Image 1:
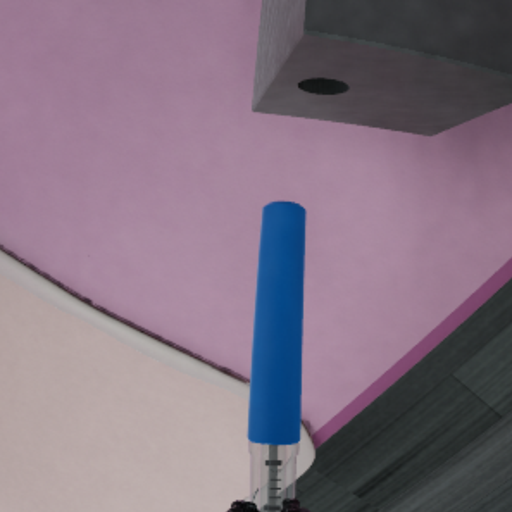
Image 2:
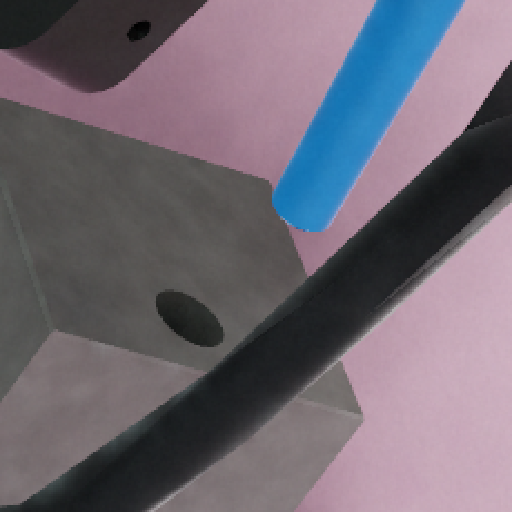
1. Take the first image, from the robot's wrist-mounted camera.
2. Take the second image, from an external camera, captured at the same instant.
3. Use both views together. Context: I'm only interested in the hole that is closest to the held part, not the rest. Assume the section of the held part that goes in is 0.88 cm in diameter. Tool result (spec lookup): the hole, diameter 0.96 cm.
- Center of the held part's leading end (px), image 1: x=284, y=205
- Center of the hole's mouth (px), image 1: x=323, y=86
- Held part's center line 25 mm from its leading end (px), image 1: x=277, y=348
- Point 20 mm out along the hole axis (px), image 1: x=317, y=191
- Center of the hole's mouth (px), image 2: x=189, y=318
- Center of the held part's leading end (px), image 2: x=298, y=213
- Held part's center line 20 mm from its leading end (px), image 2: x=370, y=88
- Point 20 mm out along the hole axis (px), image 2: x=276, y=201
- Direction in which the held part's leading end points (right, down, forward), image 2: [-0.42, 0.73, 0.54]
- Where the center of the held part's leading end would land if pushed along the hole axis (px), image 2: x=196, y=351
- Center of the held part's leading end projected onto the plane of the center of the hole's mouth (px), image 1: x=292, y=81
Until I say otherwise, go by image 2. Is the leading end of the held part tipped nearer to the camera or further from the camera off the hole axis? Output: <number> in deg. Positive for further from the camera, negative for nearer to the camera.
7
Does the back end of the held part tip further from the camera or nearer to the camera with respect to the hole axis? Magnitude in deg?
Nearer, 7°
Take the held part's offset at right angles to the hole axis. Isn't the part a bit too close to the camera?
Yes
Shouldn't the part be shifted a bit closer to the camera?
No
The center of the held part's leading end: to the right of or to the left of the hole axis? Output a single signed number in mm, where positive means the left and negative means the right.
-3.0
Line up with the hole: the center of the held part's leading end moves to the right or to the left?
Left
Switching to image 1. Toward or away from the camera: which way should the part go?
Away from the camera
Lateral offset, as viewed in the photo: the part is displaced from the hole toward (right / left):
Left
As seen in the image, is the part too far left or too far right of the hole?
Too far left
